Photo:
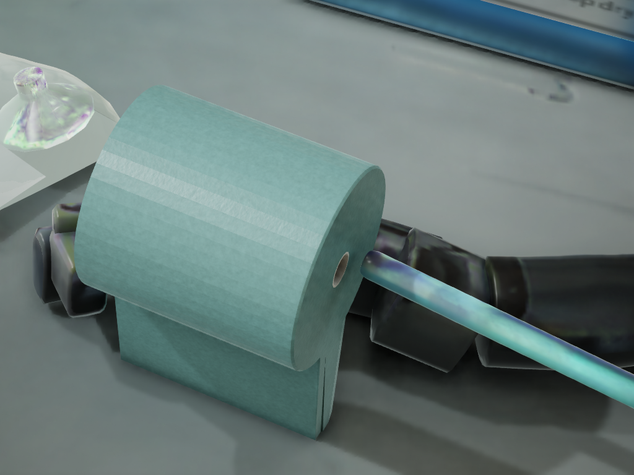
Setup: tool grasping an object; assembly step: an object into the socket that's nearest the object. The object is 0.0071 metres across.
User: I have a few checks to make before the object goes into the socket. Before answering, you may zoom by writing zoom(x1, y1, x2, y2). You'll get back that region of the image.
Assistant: zoom(280, 200, 460, 380)
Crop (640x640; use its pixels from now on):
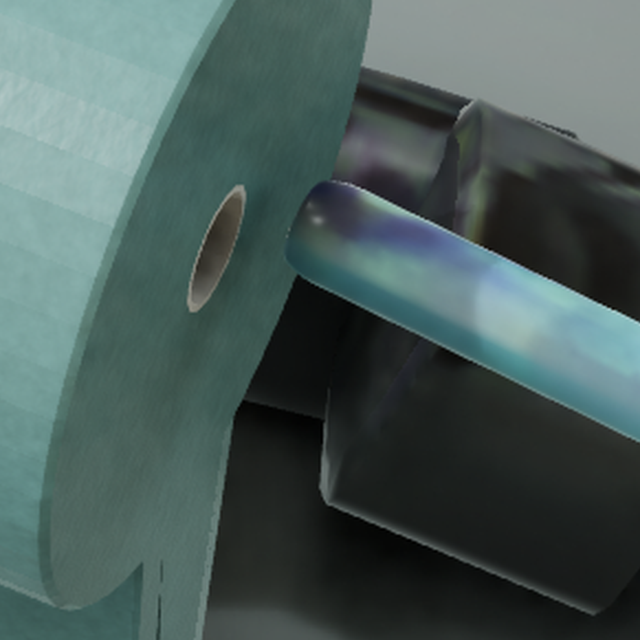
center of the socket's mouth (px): (216, 248)
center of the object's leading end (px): (301, 218)
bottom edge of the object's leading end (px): (278, 264)
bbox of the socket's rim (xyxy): [191, 192, 242, 305]
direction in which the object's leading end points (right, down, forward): [-0.88, -0.43, 0.21]
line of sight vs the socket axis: 76.7 degrees
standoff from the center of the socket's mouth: 3 mm
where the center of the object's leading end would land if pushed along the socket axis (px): (260, 202)
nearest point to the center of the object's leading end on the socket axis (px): (258, 265)
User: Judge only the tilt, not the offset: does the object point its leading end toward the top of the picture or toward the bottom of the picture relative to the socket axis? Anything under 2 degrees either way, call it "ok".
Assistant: up
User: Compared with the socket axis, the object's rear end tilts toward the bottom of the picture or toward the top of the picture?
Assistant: down
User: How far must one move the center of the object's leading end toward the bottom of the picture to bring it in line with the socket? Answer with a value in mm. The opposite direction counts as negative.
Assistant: 4
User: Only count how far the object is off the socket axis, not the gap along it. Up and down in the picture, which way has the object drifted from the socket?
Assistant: Up
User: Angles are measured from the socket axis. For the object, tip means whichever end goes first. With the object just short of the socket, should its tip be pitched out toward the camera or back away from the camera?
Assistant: Back away from the camera
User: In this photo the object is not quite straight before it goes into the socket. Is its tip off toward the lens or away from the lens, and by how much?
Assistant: Toward the lens, 2.1°
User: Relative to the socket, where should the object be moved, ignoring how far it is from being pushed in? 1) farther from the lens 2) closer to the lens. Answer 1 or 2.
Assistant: 2
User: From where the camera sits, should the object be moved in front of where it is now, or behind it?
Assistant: in front
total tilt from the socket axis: 4.9 degrees
